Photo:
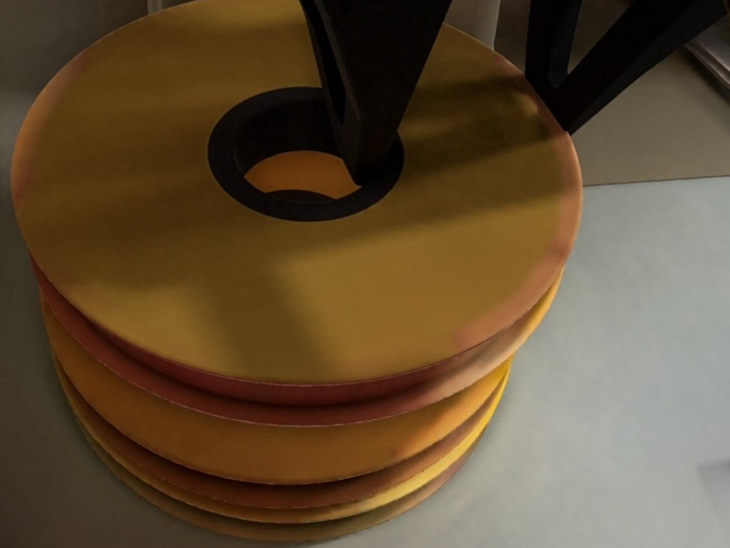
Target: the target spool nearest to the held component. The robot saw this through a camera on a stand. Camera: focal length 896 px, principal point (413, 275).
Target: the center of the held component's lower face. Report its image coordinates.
(306, 198)
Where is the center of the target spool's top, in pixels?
(294, 254)
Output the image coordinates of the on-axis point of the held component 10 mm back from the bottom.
(306, 167)
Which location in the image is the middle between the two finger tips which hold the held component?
(450, 149)
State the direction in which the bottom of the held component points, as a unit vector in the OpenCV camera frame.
[-0.10, 0.63, 0.77]
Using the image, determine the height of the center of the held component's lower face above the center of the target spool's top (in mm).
23.1
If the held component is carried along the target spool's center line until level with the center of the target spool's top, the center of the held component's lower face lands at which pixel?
(303, 256)
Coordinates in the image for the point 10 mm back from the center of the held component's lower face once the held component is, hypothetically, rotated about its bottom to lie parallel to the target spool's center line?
(307, 170)
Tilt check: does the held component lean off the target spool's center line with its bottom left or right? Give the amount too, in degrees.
2° right
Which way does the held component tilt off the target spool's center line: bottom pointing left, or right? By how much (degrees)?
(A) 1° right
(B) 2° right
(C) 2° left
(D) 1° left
B
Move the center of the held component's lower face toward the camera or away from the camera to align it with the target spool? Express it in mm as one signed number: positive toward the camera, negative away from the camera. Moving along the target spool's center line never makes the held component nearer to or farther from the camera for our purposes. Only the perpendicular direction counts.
-0.5
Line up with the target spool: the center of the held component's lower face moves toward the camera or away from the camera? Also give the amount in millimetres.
0.5 mm away
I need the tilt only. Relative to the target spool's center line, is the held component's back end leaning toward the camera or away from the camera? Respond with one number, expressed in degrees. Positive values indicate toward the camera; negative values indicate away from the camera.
-5
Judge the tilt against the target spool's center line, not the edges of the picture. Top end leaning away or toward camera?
away
